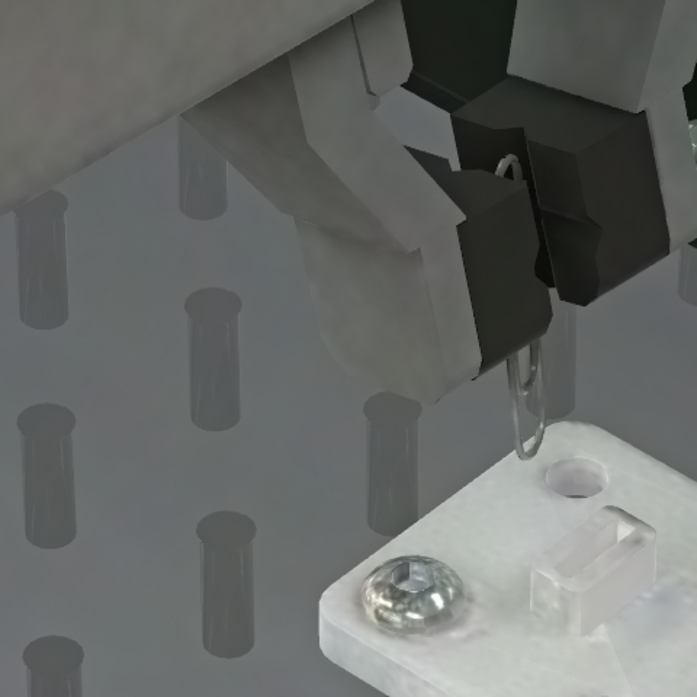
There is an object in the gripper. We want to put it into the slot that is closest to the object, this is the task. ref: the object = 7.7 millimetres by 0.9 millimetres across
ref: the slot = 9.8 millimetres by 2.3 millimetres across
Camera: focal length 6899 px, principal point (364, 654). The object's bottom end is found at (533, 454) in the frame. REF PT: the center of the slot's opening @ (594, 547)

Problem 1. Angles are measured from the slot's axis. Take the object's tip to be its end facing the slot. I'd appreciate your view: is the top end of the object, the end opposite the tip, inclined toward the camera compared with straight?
No

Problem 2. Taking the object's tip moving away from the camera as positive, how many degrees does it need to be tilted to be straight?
5.2°

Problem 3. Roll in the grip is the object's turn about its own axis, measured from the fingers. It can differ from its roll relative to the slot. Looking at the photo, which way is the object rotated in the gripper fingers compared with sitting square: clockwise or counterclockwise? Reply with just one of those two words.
counterclockwise

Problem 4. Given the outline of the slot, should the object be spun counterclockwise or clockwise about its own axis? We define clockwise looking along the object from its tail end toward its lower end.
Clockwise

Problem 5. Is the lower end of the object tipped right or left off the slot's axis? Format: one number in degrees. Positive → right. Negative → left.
+5.3

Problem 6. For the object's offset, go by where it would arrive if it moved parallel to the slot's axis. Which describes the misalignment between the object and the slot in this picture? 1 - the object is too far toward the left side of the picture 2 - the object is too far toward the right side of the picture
1

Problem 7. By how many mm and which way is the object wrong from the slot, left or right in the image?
6 mm left

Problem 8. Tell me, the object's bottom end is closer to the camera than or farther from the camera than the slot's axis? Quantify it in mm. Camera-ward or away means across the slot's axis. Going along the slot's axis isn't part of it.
Farther, 7 mm
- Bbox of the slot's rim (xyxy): [552, 517, 635, 577]
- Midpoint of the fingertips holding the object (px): (523, 320)

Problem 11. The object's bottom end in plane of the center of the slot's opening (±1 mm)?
No
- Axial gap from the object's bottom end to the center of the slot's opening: 6 mm
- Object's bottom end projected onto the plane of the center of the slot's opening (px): (532, 500)
